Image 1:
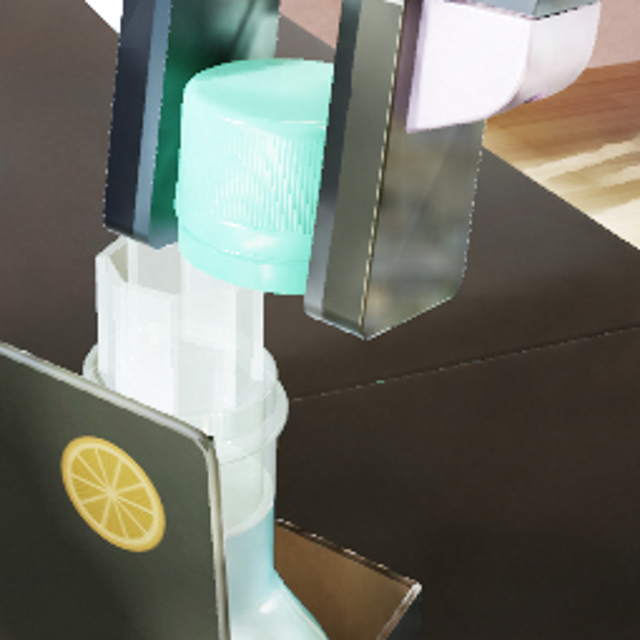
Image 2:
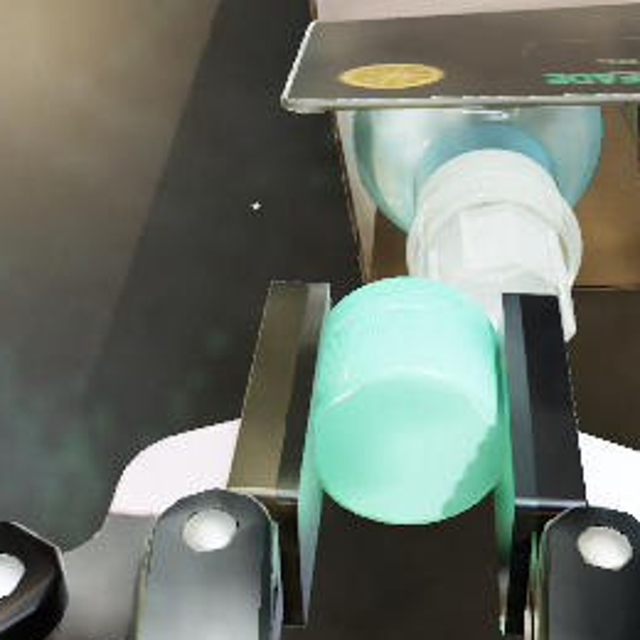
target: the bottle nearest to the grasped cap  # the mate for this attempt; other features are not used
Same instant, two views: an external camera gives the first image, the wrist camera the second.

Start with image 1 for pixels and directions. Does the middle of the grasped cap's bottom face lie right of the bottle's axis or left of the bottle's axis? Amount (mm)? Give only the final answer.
12 mm right
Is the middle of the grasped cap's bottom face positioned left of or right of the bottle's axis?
right
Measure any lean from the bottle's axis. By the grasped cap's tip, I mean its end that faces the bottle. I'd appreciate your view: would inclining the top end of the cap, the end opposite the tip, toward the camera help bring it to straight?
Yes
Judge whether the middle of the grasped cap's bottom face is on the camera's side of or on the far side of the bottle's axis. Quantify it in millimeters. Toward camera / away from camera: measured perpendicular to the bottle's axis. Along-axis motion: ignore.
5 mm to the camera's side
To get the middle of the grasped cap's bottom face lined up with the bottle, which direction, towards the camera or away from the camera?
away
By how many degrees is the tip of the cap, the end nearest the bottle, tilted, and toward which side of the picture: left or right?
2° to the left
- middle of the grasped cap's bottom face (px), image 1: [282, 249]
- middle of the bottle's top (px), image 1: [179, 260]
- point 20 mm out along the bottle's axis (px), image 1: [179, 107]
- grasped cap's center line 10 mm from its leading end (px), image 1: [288, 169]
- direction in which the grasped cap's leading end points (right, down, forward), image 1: [-0.01, 0.96, 0.29]
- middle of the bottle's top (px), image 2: [503, 318]
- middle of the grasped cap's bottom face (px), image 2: [408, 353]
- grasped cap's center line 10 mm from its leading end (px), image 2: [407, 401]
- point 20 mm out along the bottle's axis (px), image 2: [516, 403]
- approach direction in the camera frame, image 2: [0.01, -0.46, 0.89]
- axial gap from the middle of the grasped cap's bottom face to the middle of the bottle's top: 5 mm
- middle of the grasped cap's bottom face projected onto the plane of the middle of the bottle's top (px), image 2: [408, 335]
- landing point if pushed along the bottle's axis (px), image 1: [282, 284]
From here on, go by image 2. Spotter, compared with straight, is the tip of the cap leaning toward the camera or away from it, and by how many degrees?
Toward the camera, 4°
